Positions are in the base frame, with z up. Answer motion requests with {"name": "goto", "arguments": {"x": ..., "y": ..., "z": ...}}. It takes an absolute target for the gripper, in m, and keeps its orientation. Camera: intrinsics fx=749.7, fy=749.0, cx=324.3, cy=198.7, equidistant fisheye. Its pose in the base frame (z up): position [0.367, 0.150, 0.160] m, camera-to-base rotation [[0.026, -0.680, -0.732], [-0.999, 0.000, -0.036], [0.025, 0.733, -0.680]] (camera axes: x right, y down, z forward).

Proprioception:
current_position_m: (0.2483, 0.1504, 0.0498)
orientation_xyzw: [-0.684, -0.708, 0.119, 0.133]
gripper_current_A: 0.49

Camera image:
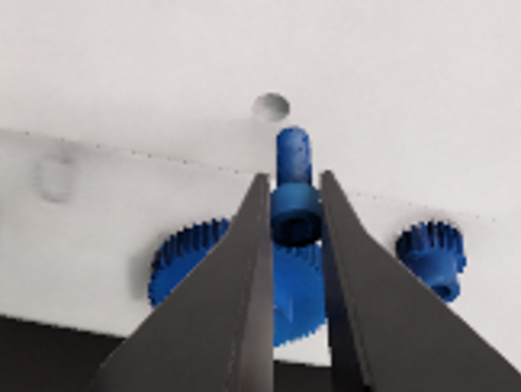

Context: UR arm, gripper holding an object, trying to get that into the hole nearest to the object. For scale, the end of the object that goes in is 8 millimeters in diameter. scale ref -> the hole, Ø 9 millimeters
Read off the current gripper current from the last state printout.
0.49 A

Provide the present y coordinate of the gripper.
0.1504

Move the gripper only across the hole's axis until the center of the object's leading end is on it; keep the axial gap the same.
{"name": "goto", "arguments": {"x": 0.2499, "y": 0.1557, "z": 0.0498}}
